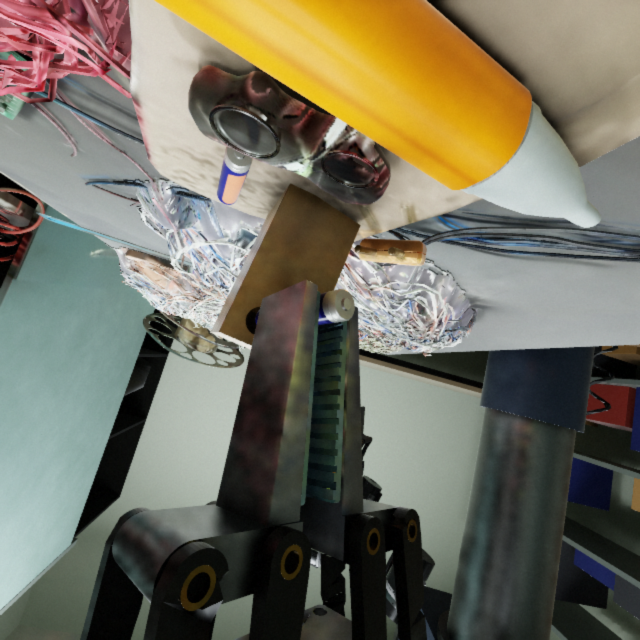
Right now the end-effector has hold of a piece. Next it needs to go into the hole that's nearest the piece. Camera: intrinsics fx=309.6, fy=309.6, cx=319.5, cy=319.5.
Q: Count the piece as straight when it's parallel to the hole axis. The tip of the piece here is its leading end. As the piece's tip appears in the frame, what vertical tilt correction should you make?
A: Tip tilted up

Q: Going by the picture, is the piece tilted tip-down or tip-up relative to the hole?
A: tip-down

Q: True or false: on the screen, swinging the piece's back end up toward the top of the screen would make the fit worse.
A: True

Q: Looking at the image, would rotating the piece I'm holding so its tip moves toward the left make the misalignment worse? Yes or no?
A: Yes

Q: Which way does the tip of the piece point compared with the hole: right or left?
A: Left

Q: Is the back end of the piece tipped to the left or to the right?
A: right
